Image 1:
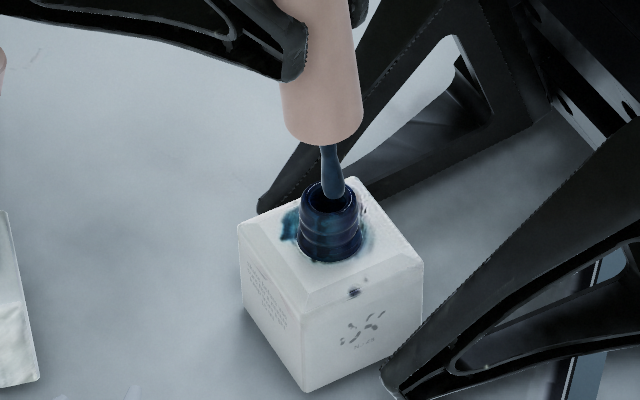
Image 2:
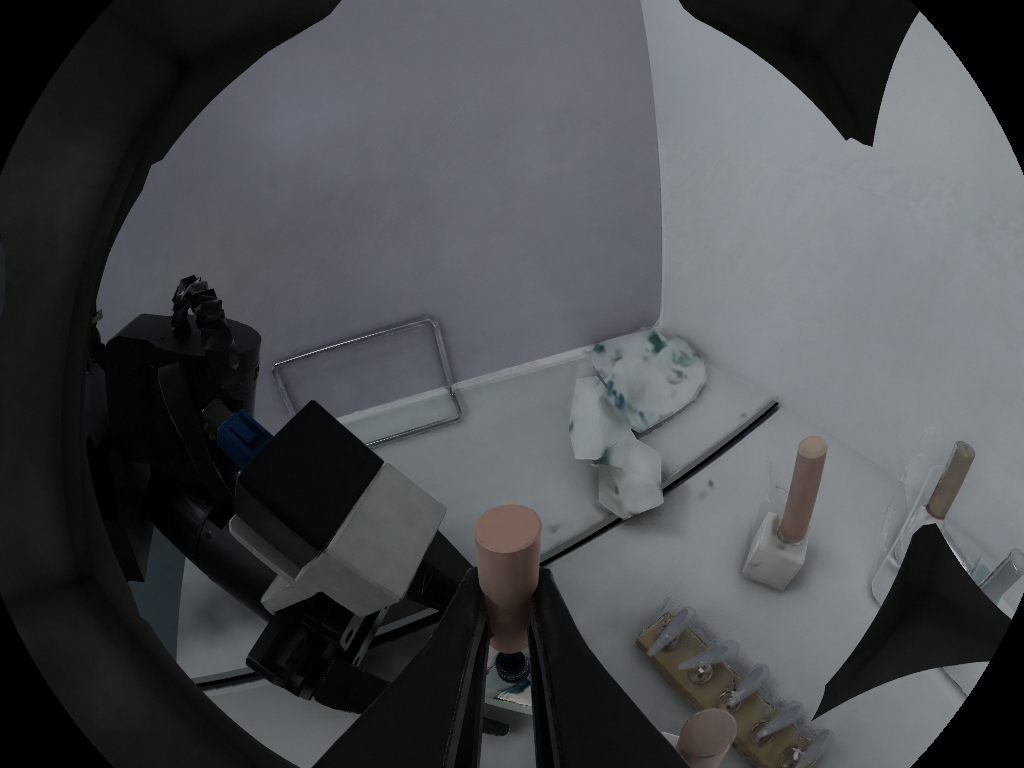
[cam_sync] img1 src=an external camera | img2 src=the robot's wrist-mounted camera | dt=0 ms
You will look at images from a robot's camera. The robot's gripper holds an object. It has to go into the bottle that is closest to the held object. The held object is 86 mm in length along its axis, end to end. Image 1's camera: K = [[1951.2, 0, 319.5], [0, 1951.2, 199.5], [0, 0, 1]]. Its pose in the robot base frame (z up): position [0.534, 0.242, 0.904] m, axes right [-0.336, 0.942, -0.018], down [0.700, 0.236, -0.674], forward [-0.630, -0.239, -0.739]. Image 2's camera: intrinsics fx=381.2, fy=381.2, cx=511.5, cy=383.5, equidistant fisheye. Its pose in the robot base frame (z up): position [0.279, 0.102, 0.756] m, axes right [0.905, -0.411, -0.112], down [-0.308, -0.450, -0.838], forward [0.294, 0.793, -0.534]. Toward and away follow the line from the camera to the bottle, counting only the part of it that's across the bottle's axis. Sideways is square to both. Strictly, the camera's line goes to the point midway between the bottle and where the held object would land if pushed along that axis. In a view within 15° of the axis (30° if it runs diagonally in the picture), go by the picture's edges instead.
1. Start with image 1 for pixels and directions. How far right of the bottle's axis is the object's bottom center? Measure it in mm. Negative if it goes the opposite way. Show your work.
Bottom at (334, 194), bottle at (328, 197)
Gap along the axis ≈ 2.8 mm
Pushed straight in, it lands at (334, 203)
Its miss has a component of 6.2 px right
Scale that way ≈ 4.88 px/mm
Offset = 6.2 / 4.88 = 1.3 mm
So: 1.3
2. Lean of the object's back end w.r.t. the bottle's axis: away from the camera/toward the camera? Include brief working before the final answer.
Bottom at (334, 194)
50 mm back along its center line: (311, 27)
If it were straight, that would be at (331, 11)
The difference has a component of 15.2 px toward the camera
At about 3.67 px/mm, that's 15.2 / 3.67 = 4.1 mm
Its back end leans asin(4.1 / 50) = 5° that way, so its bottom points away from the camera
So: Toward
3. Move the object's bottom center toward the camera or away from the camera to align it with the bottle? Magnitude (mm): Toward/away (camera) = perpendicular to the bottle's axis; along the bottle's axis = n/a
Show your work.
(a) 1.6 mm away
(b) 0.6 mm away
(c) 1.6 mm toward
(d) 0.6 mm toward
Image 1: bottom at (334, 194), bottle at (328, 197)
Image 2: bottom at (509, 653), bottle at (510, 660)
Let g be the gap along the axis, d the offset away from image 1's camera, and s the offset to the right in image 1
s ≈ 1.3 mm
In image 1 it looks 0.7 mm out along the axis: 0.67 g + 0.74 d = 0.7
In image 2 it looks 1.0 mm across the axis (right is positive): -0.92 d - 0.38 s = 1.0
Solving: g = 2.8 mm, d = -1.6 mm
So: a
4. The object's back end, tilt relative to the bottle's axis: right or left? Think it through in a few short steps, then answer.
Bottom at (334, 194)
50 mm back along its center line: (311, 27)
If it were straight, that would be at (331, 11)
The difference has a component of 20.1 px left
At about 5.43 px/mm, that's 20.1 / 5.43 = 3.7 mm
Its back end leans asin(3.7 / 50) = 4° that way, so its bottom points right
So: Left
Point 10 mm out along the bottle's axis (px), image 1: (327, 163)
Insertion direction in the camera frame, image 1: [0.02, 0.67, 0.74]
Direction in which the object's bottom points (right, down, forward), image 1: [0.09, 0.61, 0.79]
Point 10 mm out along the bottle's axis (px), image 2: (506, 653)
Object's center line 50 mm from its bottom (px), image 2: (508, 600)
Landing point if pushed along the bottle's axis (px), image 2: (510, 655)
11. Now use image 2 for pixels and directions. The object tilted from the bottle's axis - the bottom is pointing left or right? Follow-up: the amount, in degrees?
Left, 6 deg
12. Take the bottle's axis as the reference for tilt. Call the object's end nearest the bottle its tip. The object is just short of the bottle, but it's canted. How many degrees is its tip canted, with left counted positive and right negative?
+6°
